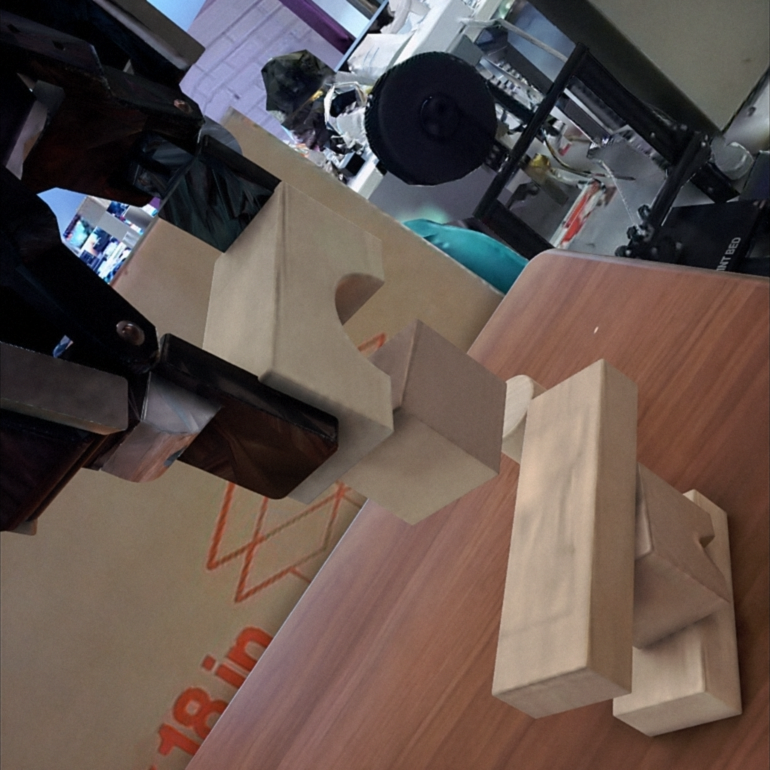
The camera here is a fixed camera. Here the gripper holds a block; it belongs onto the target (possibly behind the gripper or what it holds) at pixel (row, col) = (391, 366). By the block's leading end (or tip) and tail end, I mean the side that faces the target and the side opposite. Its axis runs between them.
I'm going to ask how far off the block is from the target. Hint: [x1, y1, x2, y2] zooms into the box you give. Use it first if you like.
[160, 200, 550, 590]
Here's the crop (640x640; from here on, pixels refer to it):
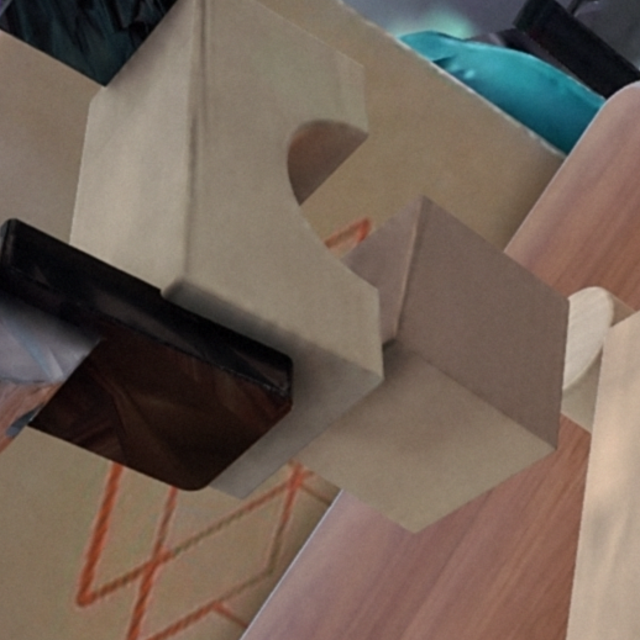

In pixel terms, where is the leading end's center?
(308, 271)

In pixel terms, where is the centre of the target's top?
(338, 313)

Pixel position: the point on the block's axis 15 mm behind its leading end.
(217, 222)

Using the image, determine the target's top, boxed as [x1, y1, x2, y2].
[255, 187, 421, 440]

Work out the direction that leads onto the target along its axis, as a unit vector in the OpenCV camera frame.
[0.77, 0.52, 0.36]

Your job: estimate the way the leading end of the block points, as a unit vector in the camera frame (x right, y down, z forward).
[0.78, 0.41, 0.47]

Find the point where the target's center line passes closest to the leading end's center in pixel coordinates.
(293, 283)

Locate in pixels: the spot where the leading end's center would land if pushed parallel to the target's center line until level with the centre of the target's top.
(353, 301)

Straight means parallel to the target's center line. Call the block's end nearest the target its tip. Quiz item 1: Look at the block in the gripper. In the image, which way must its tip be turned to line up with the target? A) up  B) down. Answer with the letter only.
B

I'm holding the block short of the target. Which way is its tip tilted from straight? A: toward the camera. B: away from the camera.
B

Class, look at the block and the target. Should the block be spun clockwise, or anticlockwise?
clockwise

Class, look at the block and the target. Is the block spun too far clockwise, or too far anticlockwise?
anticlockwise

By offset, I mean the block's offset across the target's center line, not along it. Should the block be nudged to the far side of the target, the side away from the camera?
Yes

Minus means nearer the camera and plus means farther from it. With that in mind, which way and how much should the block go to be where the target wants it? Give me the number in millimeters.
+2.3 mm
